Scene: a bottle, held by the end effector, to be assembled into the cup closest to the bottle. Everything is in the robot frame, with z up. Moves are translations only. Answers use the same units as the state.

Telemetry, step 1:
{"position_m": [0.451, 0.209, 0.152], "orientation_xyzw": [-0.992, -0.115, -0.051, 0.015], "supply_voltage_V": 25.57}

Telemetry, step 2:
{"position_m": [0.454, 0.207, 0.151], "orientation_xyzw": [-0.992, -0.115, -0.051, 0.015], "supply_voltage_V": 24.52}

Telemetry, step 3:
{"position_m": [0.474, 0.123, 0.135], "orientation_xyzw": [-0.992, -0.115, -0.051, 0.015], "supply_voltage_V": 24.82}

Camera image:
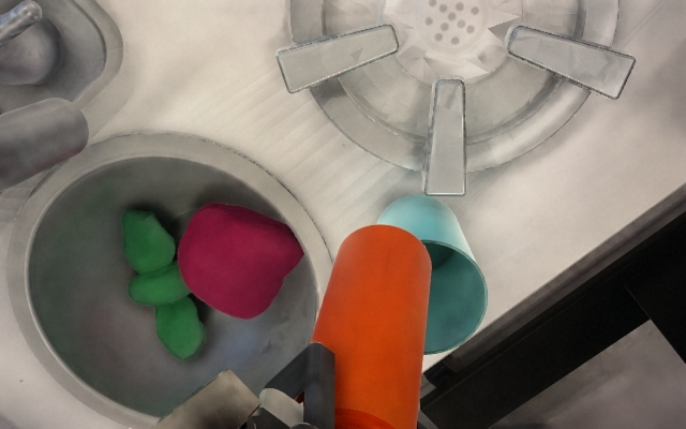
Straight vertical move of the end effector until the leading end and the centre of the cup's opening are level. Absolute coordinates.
[0.474, 0.123, 0.129]
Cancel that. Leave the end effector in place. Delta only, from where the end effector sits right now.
[0.000, 0.000, 0.000]
